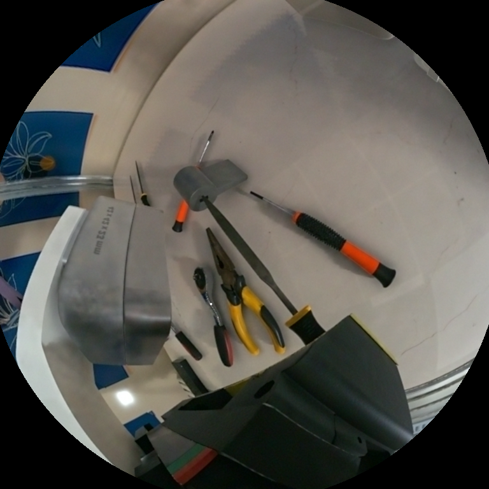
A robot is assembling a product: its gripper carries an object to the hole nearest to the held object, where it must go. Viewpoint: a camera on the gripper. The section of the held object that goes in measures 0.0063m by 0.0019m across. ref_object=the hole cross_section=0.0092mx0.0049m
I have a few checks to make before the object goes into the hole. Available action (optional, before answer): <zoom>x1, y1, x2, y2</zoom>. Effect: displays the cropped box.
<zoom>150, 140, 250, 240</zoom>
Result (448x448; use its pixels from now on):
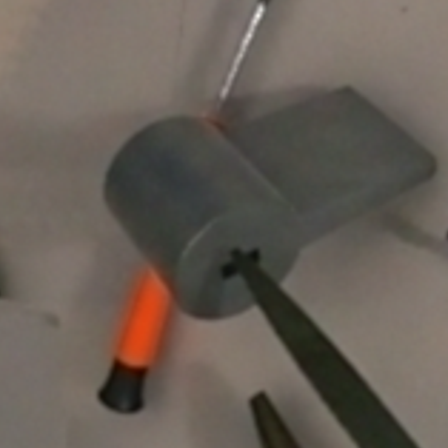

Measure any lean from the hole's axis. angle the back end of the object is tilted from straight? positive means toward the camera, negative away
+6.8°

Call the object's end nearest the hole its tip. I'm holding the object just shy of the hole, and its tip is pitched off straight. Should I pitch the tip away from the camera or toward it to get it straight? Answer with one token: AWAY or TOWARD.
TOWARD

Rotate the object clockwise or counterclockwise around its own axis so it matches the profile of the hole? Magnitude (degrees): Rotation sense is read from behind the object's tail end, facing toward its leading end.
Can't tell exactly from this view: somewhere between 26.0° clockwise and 9.0° counterclockwise. I'd look again from closer, or from another side.

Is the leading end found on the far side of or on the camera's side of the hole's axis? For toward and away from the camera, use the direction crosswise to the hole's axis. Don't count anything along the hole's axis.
camera's side

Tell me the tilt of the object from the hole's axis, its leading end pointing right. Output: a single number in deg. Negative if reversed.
1.7

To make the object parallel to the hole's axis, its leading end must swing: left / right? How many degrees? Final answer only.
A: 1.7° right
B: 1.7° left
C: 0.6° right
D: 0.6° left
B

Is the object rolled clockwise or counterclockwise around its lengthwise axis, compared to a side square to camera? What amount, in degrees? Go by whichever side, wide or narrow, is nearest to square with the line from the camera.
Hard to tell from this view: somewhere between 35.0° clockwise and 0.0°. I'd look again from closer, or from another side.

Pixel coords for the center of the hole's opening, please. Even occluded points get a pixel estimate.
(240, 264)

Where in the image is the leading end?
(233, 250)

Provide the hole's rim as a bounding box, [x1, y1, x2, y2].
[219, 245, 261, 282]

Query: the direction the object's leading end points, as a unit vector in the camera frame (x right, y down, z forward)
[-0.56, -0.71, 0.43]

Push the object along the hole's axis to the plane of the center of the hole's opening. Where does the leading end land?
(223, 238)

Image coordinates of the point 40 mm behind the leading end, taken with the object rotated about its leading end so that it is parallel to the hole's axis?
(355, 394)

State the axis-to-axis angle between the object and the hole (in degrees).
7.0°
